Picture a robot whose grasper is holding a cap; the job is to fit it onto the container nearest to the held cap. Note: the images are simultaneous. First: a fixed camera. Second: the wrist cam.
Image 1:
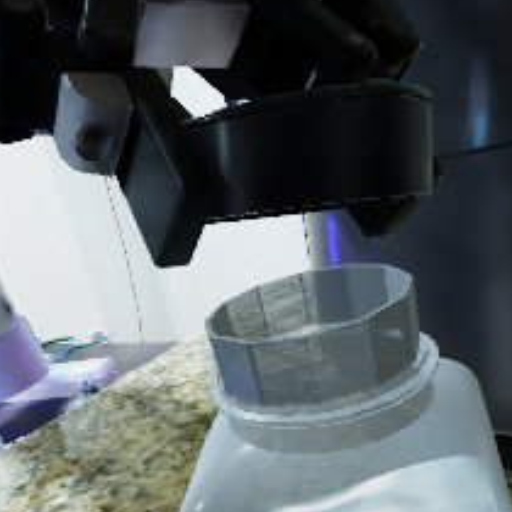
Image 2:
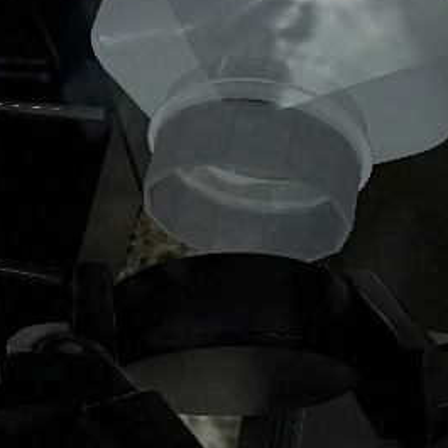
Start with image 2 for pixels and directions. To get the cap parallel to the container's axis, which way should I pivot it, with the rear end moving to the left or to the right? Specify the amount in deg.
left, 14°
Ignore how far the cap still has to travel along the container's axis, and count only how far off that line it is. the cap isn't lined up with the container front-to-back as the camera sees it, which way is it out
back, away from the camera
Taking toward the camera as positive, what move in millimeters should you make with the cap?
3 mm
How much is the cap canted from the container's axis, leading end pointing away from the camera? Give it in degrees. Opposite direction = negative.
+2
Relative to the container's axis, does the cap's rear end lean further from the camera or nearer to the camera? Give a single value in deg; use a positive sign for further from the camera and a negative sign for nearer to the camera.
-2
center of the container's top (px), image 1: [301, 299]
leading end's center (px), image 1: [293, 212]
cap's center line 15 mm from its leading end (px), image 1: [290, 140]
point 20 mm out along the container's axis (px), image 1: [285, 217]
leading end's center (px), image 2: [224, 305]
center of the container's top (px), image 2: [242, 219]
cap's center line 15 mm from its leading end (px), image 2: [228, 368]
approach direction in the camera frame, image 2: [0.25, -0.88, 0.40]
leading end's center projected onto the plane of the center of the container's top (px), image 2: [240, 225]
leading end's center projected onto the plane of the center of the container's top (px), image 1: [310, 300]
